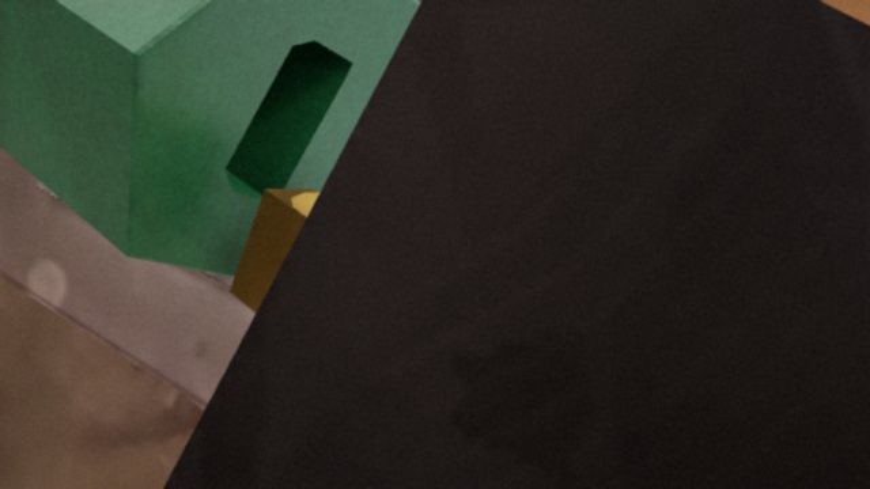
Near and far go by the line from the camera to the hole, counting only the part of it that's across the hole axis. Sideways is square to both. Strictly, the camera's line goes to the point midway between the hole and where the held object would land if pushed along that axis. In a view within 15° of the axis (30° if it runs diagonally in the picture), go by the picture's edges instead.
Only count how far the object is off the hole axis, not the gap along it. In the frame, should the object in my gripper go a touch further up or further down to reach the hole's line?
up
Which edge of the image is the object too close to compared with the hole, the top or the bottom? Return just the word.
bottom
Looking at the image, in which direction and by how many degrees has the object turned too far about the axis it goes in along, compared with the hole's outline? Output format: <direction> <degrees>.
counterclockwise 14
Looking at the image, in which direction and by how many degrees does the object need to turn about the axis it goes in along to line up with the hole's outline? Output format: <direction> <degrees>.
clockwise 14
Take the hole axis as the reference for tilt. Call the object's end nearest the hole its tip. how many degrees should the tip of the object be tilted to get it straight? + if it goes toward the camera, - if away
+2°
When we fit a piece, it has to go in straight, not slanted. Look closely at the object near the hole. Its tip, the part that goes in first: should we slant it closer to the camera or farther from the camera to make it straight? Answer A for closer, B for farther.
A
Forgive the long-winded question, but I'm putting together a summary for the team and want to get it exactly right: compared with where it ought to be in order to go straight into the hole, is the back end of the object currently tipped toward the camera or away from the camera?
Toward
